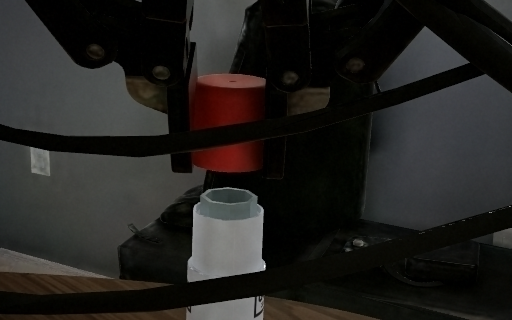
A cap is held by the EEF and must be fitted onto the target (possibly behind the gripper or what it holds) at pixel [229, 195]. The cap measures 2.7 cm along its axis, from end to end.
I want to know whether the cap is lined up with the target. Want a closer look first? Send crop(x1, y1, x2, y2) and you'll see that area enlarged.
crop(140, 50, 350, 260)
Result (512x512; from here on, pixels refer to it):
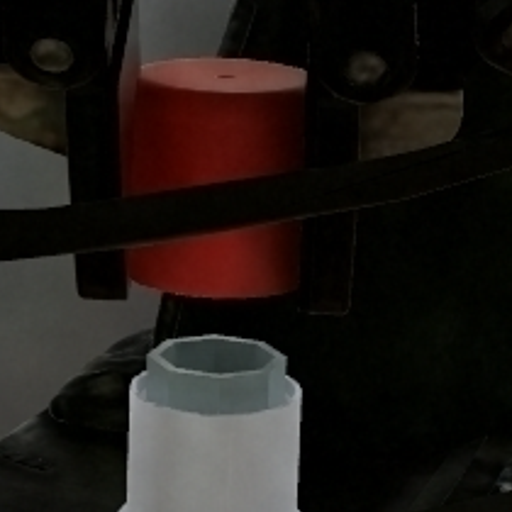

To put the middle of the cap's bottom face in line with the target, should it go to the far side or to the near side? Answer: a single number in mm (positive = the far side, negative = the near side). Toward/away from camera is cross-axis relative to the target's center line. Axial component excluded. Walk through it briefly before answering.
Bottom at (218, 270), target at (217, 355)
Gap along the axis ≈ 12.9 mm
Pushed straight on, it lands at (215, 361)
Its miss has a component of 6.0 px to the near side
Scale that way ≈ 2.28 px/mm
Offset = 6.0 / 2.28 = 2.6 mm
Answer: 2.6

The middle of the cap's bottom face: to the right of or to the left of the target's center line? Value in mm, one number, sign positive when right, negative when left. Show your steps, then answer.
Bottom at (218, 270), target at (217, 355)
Gap along the axis ≈ 12.9 mm
Pushed straight on, it lands at (215, 361)
Its miss has a component of 1.6 px left
Scale that way ≈ 7.37 px/mm
Offset = 1.6 / 7.37 = 0.2 mm
Answer: -0.2

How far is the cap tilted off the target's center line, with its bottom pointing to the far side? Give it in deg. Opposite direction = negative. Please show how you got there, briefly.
If it were straight, the cap would be seen about 74° from end-on
It's seen about 74° from end-on
Its top leans 74 - 74 = 0°
Answer: 0
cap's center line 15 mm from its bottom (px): (222, 160)
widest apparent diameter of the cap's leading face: 197 px
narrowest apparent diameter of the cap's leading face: 55 px
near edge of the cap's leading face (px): (217, 298)
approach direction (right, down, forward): [-0.04, 0.96, 0.27]
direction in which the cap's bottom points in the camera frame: [-0.04, 0.96, 0.28]
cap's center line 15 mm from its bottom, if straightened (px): (222, 160)
